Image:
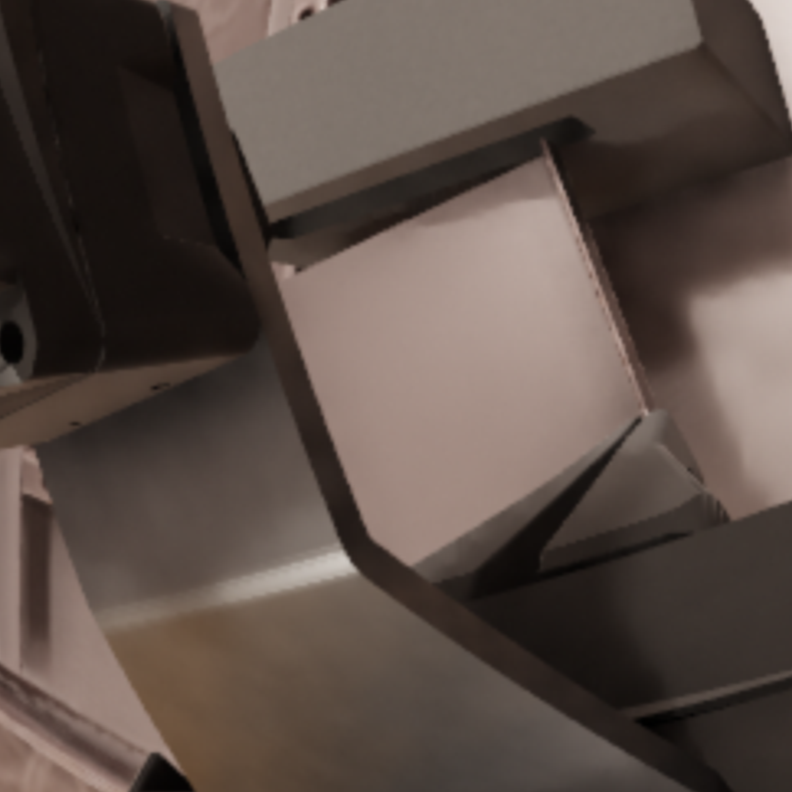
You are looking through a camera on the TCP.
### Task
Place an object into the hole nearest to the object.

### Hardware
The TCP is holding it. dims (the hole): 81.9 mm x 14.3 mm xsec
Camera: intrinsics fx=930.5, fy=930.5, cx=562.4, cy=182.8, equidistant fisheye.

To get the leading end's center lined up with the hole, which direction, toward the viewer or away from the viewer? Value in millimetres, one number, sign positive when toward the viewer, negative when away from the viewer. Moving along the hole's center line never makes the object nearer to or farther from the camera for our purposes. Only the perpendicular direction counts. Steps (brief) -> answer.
Leading end at (389,222), hole at (410,186)
Gap along the axis ≈ 5.9 mm
Pushed straight in, it lands at (386,195)
Its miss has a component of 5.7 px away from the viewer
Scale that way ≈ 1.47 px/mm
Offset = 5.7 / 1.47 = 3.9 mm
Answer: 3.9
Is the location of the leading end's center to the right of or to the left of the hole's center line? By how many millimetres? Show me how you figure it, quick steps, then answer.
Leading end at (389,222), hole at (410,186)
Gap along the axis ≈ 5.9 mm
Pushed straight in, it lands at (386,195)
Its miss has a component of 25.3 px to the left
Scale that way ≈ 4.76 px/mm
Offset = 25.3 / 4.76 = 5.3 mm
Answer: 5.3 mm left
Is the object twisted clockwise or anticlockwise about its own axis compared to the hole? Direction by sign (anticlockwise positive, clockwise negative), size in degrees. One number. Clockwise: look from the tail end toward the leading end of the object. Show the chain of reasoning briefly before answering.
Across its leading end, its midline runs from (251,289) to (553,143)
Matched to the hole, that would run from (260,289) to (547,140)
So it's rolled about 4° clockwise
Answer: -4
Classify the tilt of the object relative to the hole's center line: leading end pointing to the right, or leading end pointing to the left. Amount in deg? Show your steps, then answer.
Leading end at (389,222)
50 mm back along its center line: (466,451)
If it were straight, that would be at (426,460)
The difference has a component of 41.0 px to the right
At about 5.01 px/mm, that's 41.0 / 5.01 = 8.2 mm
Its tail end leans asin(8.2 / 50) = 9° that way, so its leading end points to the left
Answer: 9° left
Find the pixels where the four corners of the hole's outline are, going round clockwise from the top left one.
(245,232), (571,115), (602,133), (287,241)
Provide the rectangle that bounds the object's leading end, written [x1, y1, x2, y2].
[238, 140, 557, 289]
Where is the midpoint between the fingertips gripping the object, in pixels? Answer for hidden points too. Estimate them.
(661,441)
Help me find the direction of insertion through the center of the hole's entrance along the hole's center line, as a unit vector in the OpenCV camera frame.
[-0.18, -0.94, 0.29]
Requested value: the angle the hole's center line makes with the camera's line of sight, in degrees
72
